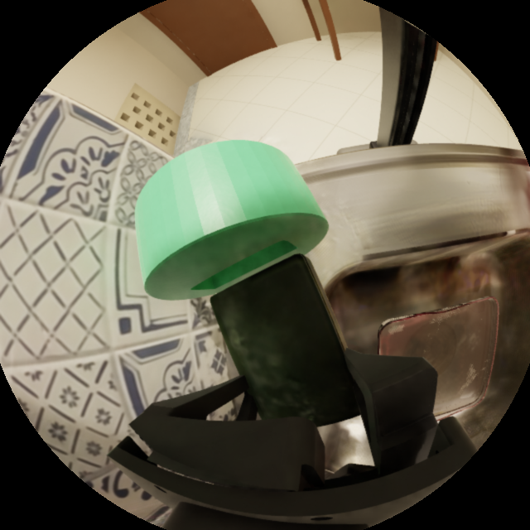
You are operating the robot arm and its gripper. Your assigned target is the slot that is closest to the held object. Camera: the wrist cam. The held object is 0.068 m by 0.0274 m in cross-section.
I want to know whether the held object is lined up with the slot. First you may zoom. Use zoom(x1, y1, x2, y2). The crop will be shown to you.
zoom(150, 160, 470, 480)
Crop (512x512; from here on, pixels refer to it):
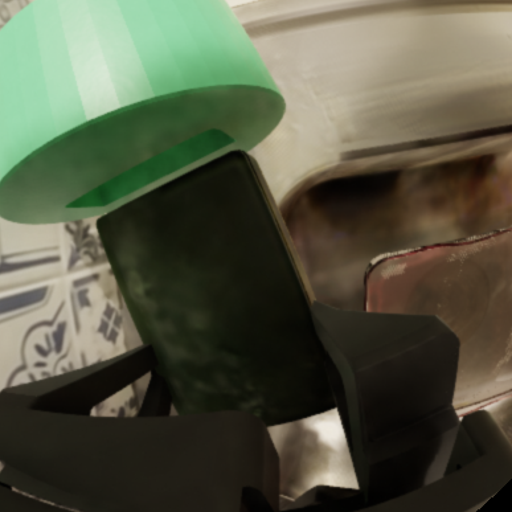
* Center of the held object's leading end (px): [169, 186]
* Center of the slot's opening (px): [145, 174]
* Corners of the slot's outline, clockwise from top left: [57, 208], [213, 124], [236, 140], [104, 206]
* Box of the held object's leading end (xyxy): [89, 143, 250, 218]
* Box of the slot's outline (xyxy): [57, 124, 236, 208]
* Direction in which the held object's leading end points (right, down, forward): [-0.38, -0.90, 0.23]
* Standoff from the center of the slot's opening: 0.0082 m
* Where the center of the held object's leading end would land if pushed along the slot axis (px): [162, 167]
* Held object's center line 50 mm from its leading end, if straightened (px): [216, 303]
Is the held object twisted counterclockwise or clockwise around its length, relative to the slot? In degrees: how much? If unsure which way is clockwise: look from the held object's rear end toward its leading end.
0°
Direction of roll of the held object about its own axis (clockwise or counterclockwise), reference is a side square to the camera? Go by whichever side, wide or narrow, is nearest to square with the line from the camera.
Counterclockwise
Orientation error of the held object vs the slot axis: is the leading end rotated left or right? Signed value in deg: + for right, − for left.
-1
